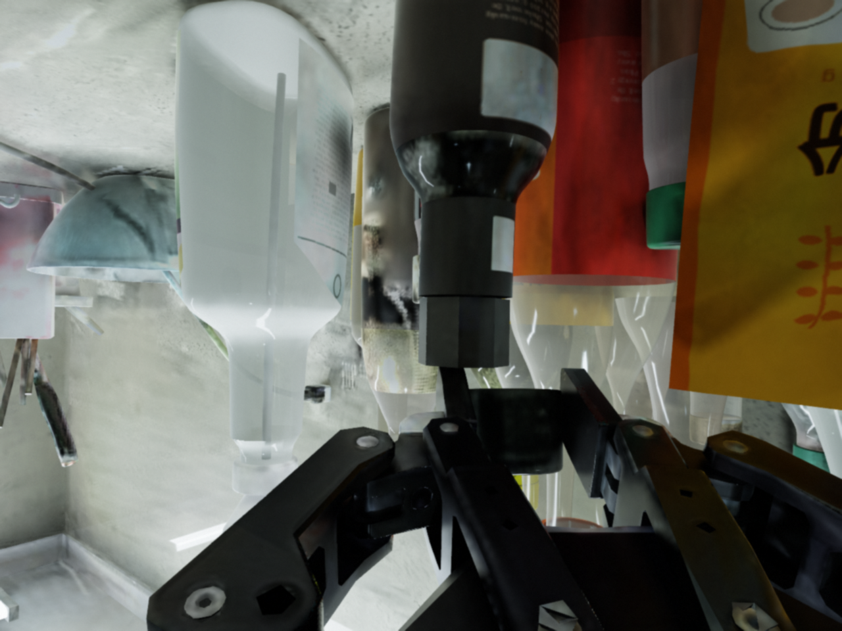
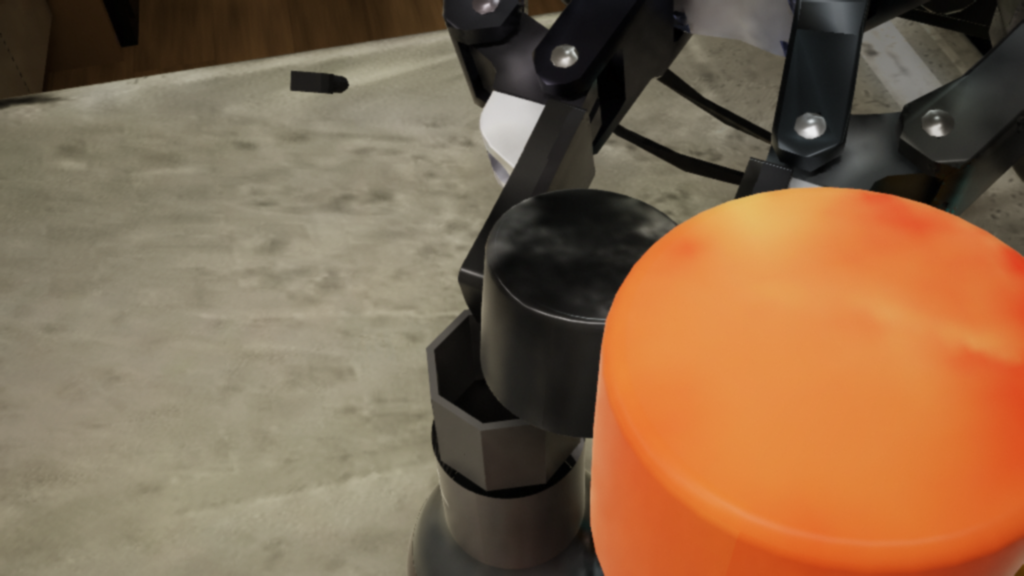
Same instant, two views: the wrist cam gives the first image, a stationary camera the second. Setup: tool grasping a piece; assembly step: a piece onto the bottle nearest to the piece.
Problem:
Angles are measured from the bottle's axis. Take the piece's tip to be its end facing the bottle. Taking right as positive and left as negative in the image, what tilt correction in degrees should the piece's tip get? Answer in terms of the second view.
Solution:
5°
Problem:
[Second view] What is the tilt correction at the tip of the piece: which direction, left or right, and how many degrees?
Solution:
Right, 5°
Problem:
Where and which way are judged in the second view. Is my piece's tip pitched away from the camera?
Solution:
No.
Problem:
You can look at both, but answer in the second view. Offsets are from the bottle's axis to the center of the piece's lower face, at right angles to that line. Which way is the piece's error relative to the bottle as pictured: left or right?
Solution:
Right
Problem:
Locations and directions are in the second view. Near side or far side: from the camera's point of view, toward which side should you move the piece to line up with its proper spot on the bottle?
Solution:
Far side
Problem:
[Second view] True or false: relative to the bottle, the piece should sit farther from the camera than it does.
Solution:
True
